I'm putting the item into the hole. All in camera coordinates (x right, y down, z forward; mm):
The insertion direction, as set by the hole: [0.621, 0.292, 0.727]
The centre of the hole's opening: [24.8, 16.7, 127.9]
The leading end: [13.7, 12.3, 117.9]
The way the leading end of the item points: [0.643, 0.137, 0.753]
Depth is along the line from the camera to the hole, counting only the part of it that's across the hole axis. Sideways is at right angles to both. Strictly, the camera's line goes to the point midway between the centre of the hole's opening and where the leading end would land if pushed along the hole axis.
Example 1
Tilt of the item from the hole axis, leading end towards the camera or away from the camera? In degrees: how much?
away, 2°
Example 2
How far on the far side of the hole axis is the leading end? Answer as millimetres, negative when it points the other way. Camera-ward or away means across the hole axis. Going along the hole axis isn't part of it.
+1.9
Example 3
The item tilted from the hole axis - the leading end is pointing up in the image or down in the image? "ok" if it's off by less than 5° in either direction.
up
